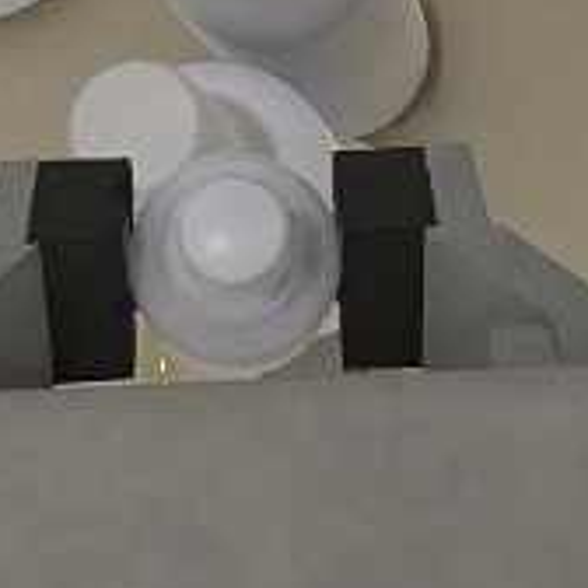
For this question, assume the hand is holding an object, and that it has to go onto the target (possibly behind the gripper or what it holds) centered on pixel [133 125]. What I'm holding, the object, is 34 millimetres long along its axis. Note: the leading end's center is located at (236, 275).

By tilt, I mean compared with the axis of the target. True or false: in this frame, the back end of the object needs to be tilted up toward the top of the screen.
False
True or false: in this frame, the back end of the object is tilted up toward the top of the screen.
True
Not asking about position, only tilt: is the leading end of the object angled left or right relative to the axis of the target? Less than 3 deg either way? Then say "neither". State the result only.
Left
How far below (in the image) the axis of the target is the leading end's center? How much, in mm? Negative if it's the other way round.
19.2
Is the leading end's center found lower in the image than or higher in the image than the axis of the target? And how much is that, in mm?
19.2 mm lower
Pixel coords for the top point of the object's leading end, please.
(237, 177)
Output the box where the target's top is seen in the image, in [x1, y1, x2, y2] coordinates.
[68, 59, 199, 192]
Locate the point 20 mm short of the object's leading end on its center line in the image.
(234, 249)
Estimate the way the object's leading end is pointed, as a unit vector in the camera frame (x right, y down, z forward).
[-0.04, 0.27, 0.96]
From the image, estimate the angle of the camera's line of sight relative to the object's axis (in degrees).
7
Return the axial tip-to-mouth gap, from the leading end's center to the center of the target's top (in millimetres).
12.3
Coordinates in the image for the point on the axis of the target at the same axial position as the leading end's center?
(107, 106)
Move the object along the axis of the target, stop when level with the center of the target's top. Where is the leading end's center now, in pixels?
(255, 285)
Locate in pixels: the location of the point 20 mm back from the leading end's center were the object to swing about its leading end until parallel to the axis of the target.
(200, 257)
